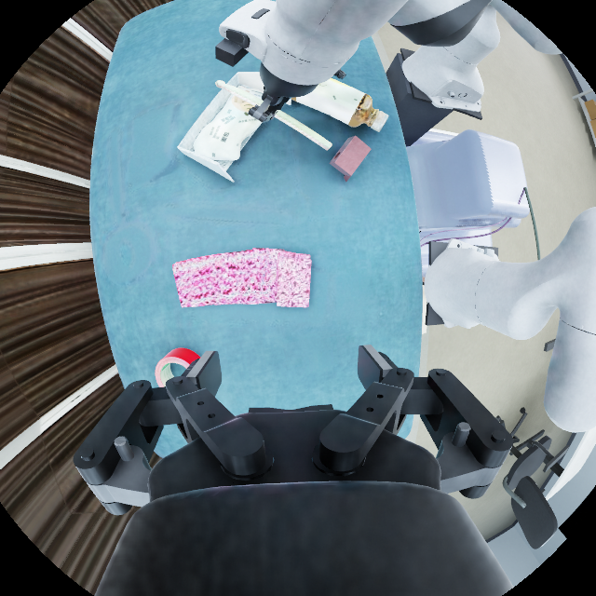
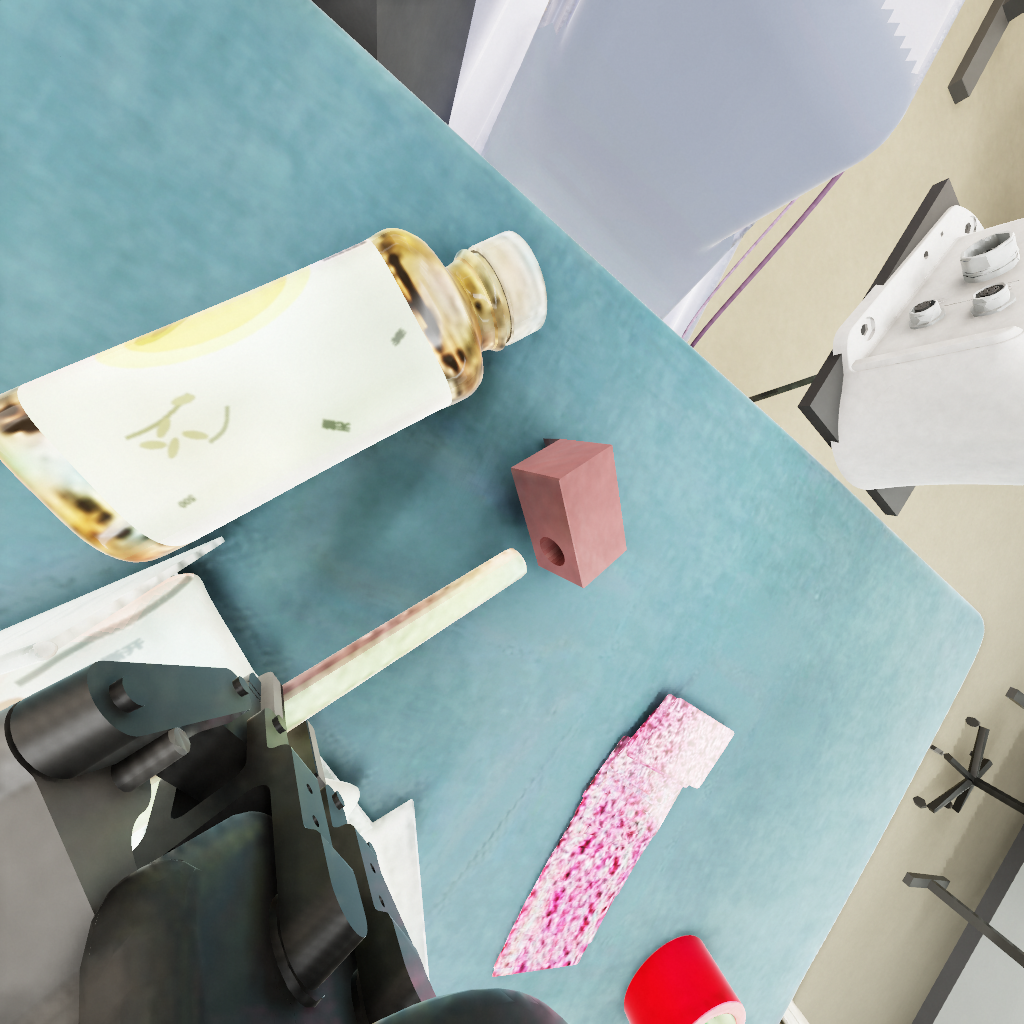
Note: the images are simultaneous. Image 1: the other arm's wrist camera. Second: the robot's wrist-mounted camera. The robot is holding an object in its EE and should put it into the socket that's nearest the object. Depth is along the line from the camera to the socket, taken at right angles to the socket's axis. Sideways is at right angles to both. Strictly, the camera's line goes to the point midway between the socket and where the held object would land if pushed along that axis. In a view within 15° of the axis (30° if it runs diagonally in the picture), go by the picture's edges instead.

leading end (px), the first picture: (330, 147)
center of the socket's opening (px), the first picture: (337, 155)
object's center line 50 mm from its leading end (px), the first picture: (305, 131)
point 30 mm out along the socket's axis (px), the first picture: (323, 145)
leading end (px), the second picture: (519, 559)
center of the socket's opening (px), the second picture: (551, 551)
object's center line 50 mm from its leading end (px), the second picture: (429, 617)
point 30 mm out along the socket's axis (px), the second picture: (508, 585)
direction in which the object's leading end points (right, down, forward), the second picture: [0.80, -0.46, 0.38]
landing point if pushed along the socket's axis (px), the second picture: (544, 541)
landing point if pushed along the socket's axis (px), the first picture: (338, 153)
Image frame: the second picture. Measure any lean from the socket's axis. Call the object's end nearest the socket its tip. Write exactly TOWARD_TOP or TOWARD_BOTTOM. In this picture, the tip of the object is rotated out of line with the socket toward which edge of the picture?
TOWARD_BOTTOM
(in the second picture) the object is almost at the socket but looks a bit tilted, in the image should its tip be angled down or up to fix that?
its tip should be angled up.
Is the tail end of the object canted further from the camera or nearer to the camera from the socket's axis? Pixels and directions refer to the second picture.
further
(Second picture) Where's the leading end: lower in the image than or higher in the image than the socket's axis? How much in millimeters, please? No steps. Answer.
higher, 6.5 mm
